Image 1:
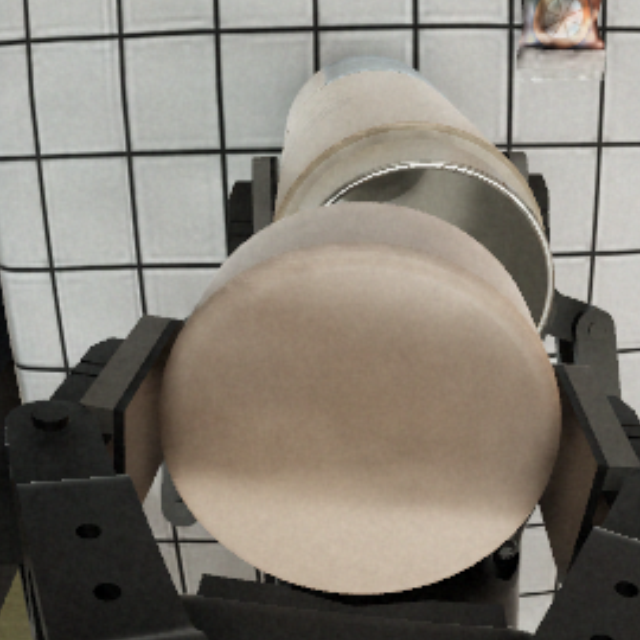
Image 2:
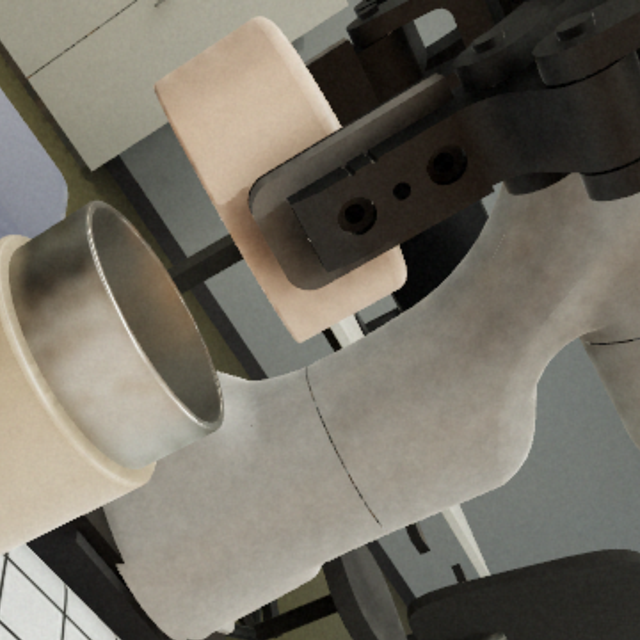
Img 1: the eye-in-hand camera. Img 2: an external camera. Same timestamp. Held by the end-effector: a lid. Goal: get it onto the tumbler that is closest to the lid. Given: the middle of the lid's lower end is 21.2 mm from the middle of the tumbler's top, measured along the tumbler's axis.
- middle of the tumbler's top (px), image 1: (421, 295)
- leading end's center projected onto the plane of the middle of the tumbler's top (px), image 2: (145, 265)
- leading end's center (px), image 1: (362, 371)
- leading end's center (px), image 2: (227, 216)
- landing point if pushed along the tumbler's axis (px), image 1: (356, 324)
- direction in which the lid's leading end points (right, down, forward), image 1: [0.03, -0.25, 0.97]
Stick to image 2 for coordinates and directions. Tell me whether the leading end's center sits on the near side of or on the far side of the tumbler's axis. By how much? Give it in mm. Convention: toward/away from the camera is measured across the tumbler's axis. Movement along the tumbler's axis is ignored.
far side, 10 mm
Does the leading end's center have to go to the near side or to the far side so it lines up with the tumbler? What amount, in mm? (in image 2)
near side, 10 mm
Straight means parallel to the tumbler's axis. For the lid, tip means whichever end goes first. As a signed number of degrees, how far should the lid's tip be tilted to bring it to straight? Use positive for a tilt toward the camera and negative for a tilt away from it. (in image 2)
-5°
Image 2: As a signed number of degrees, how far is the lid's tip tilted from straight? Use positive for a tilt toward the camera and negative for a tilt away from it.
+5°
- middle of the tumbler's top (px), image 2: (161, 313)
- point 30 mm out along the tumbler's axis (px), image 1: (443, 360)
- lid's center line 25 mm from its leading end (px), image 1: (357, 441)
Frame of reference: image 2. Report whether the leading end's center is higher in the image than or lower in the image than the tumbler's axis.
higher
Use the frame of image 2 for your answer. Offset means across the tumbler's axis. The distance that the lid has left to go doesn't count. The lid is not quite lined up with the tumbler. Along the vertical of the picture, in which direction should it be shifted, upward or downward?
Downward
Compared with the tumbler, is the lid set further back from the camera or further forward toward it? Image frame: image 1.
Further back
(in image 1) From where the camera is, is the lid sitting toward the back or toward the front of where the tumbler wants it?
back
